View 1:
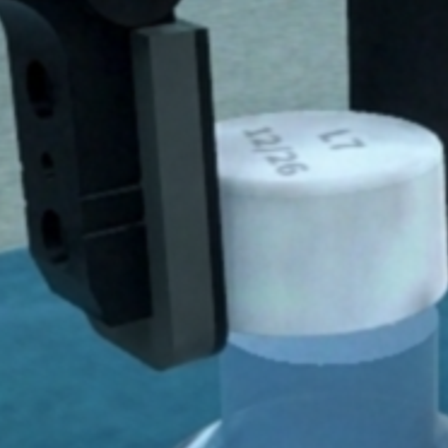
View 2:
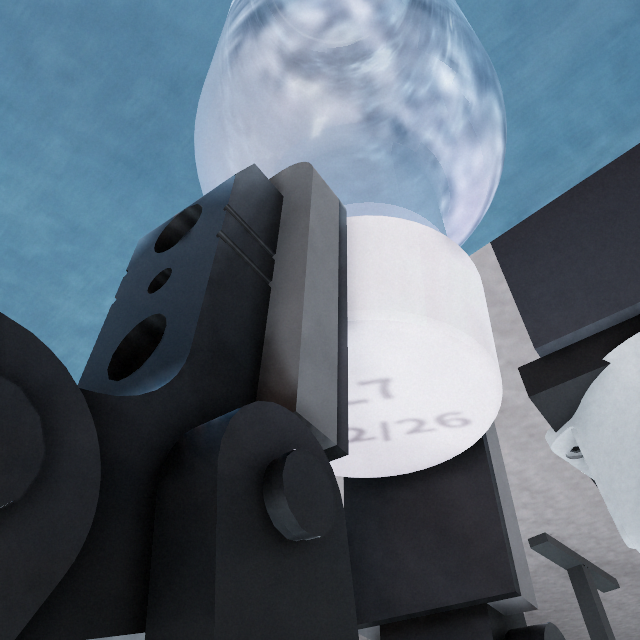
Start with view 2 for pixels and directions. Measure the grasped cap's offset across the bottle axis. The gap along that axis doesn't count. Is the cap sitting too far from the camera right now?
Yes
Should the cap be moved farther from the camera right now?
No
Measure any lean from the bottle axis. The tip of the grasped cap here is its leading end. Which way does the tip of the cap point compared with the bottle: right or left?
Right
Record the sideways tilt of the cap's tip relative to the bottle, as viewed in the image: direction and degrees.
Right, 3°
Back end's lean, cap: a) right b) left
b
